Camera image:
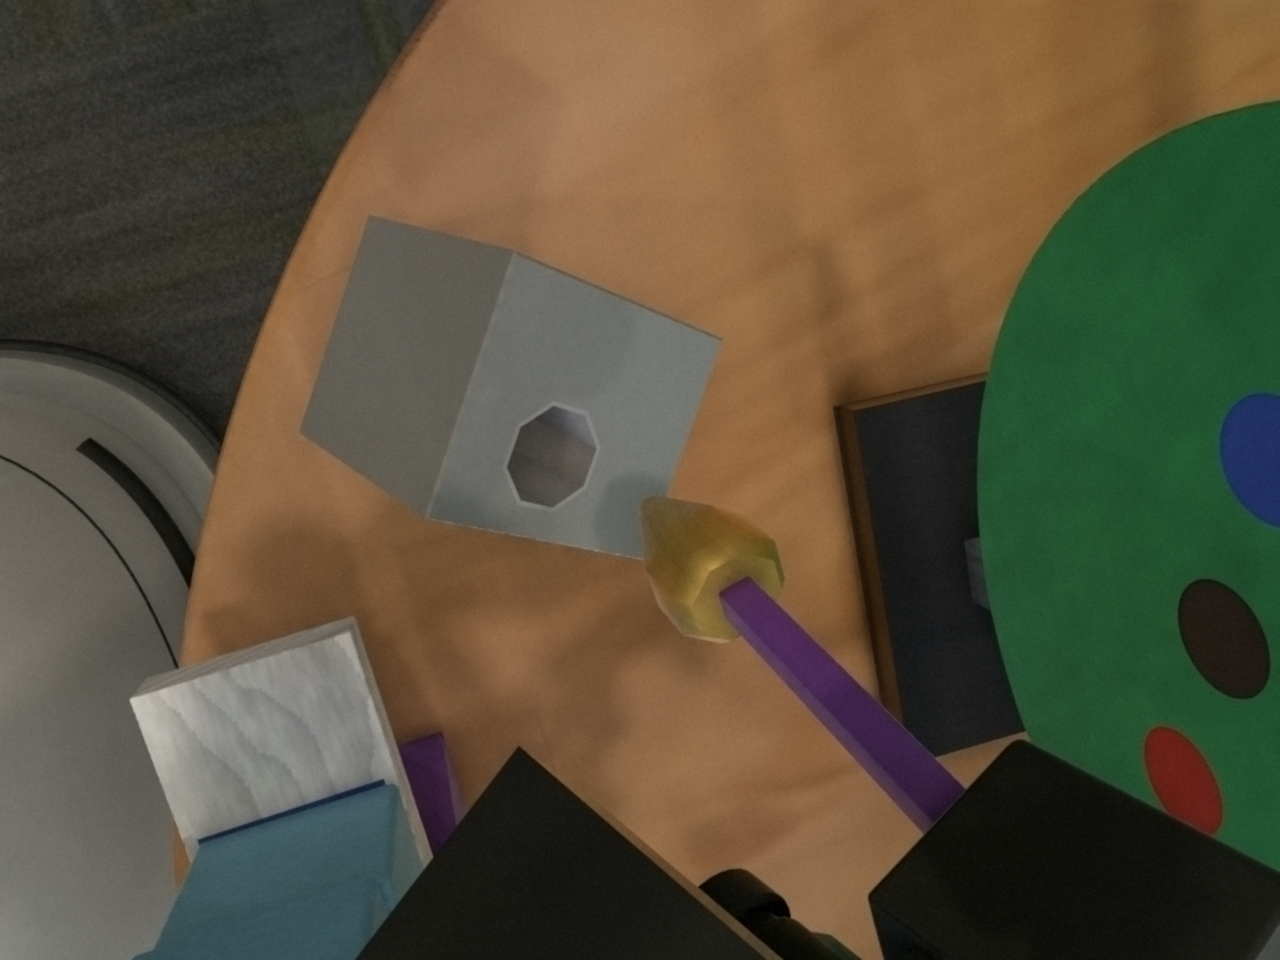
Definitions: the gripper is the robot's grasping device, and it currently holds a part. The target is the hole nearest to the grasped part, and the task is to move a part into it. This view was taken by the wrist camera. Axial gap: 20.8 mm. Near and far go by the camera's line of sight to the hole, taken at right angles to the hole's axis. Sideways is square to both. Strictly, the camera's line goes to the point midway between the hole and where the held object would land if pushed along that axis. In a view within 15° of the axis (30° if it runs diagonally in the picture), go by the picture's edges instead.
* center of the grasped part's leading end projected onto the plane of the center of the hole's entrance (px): (555, 459)

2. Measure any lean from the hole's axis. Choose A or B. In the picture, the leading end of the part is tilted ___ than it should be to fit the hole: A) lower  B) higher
B

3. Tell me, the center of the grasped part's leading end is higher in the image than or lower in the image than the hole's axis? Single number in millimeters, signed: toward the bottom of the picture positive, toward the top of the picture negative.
+0.1

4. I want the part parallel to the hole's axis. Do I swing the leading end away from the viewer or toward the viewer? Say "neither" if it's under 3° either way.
toward

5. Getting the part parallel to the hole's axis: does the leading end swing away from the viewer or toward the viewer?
toward

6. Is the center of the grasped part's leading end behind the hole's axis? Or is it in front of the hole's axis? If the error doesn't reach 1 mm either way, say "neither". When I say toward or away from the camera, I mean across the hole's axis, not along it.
neither

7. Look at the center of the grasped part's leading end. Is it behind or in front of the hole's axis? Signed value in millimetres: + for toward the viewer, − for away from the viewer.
-0.5
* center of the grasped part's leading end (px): (650, 506)
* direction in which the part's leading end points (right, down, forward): [-0.41, -0.41, 0.81]
